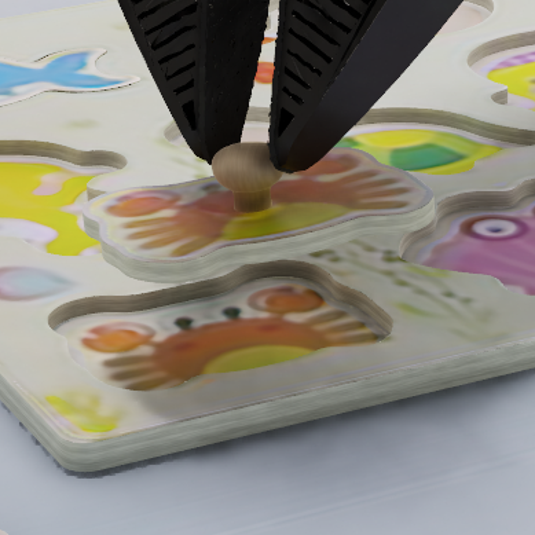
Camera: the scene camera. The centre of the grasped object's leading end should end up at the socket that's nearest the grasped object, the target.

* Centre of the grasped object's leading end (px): (255, 221)
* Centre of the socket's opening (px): (217, 321)
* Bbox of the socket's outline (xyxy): [50, 261, 390, 390]
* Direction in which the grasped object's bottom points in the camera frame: [0.10, 0.94, 0.33]
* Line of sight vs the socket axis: 66°
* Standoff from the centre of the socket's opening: 25.7 mm
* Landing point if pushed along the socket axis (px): (258, 351)
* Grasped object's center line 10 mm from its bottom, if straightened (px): (254, 169)
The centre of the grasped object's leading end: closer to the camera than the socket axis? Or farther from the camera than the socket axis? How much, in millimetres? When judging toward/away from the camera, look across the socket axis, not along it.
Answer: Closer, 13.6 mm
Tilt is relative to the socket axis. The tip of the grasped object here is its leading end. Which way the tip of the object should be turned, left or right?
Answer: It should be turned to the left.
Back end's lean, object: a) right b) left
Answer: b
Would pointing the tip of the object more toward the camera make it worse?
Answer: Yes
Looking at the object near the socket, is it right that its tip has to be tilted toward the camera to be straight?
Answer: No
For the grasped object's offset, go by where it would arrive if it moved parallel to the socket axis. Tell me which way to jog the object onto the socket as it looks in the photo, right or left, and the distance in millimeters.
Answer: Left, 7.5 millimeters
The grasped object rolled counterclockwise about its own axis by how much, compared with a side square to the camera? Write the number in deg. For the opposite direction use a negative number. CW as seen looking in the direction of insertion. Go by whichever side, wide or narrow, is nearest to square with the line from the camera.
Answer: +19
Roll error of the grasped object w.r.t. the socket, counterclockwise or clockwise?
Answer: Clockwise
